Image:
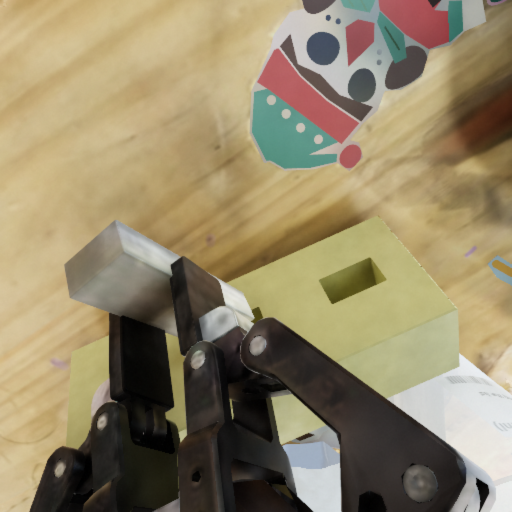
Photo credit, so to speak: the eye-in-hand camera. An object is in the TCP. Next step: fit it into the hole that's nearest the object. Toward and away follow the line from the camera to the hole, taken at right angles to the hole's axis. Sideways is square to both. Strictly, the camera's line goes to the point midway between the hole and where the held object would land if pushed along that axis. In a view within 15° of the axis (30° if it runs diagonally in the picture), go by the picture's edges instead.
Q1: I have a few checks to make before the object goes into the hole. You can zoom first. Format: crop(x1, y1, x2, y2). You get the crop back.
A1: crop(100, 120, 370, 390)
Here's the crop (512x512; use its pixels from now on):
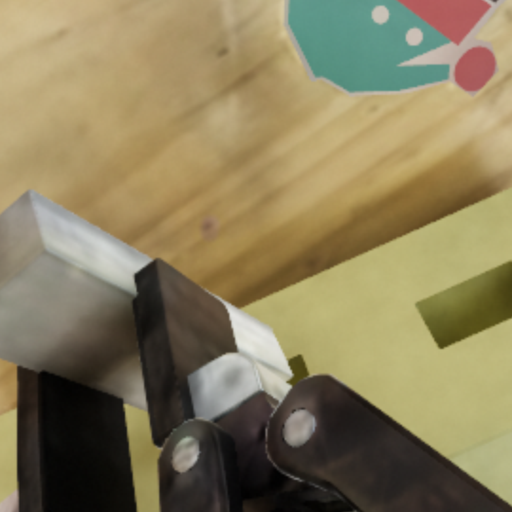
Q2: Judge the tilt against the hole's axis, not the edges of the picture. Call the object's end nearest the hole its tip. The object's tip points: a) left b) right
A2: b
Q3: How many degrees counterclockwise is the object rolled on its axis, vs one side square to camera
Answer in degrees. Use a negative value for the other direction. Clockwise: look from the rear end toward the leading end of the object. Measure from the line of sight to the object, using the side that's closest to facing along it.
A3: -35
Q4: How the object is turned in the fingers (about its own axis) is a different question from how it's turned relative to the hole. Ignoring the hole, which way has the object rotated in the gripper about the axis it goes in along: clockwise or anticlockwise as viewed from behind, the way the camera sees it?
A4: anticlockwise
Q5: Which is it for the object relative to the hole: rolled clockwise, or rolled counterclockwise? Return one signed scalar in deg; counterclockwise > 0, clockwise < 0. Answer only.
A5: 2
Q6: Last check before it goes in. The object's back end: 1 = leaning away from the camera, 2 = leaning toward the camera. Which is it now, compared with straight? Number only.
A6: 2
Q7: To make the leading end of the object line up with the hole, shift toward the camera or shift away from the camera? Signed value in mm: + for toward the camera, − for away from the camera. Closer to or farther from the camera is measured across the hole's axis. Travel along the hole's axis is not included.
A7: 2
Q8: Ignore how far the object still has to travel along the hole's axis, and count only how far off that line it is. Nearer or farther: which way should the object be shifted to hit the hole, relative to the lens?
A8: Nearer
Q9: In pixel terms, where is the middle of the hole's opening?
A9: (260, 399)
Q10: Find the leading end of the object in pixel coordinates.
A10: (242, 381)
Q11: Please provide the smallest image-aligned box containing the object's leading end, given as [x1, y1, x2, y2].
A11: [193, 326, 295, 436]
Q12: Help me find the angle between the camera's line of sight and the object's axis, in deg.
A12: 38
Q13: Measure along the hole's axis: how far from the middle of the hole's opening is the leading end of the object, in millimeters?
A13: 7 mm
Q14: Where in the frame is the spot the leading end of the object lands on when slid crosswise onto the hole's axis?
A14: (250, 383)
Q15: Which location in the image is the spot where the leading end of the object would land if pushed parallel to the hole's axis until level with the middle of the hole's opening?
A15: (252, 397)
